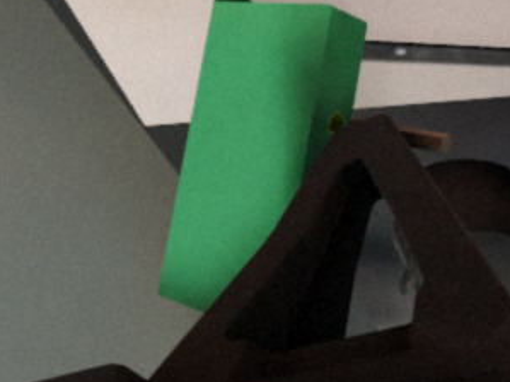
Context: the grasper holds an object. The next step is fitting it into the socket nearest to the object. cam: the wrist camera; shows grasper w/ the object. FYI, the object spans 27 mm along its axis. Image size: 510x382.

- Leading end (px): (353, 127)
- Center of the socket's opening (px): (336, 124)
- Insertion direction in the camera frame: [-0.81, -0.09, 0.58]
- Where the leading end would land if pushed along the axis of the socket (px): (327, 123)
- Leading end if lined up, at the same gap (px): (361, 127)

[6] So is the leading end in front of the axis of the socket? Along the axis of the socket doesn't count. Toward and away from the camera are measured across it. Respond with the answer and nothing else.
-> Yes

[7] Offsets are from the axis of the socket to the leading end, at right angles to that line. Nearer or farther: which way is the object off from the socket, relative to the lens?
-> Nearer

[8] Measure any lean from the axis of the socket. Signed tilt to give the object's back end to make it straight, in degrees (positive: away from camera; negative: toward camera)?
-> +7.4°

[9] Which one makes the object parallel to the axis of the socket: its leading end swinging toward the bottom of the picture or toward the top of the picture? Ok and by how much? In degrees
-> Down, 1.1 degrees
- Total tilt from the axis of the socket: 7.5 degrees
